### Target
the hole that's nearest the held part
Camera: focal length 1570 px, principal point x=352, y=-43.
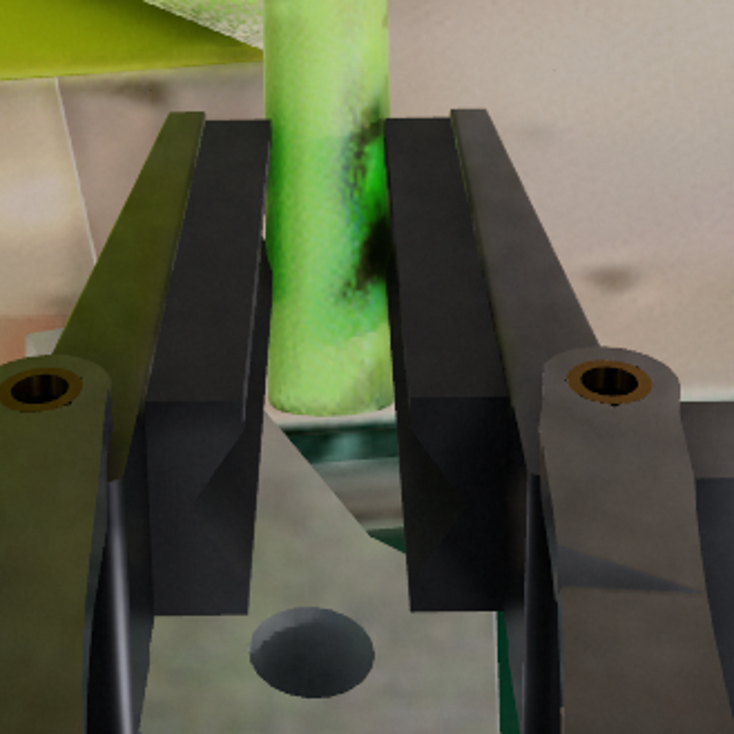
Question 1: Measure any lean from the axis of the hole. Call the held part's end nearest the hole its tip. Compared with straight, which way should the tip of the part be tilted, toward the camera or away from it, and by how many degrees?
Away from the camera, 23°
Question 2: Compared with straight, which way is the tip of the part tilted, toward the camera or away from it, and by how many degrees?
Toward the camera, 23°
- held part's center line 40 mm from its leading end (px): x=326, y=56
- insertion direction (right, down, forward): [-0.07, 0.95, 0.30]
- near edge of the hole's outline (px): x=308, y=698
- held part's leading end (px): x=331, y=405
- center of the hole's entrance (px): x=311, y=651
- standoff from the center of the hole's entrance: 34.4 mm
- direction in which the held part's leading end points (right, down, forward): [0.02, 1.00, -0.09]
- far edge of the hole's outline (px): x=315, y=606
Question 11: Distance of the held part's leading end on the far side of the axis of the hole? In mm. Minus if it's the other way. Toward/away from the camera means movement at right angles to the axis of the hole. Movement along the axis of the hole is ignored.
0.2
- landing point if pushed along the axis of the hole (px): x=313, y=649
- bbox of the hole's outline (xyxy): [248, 607, 373, 698]
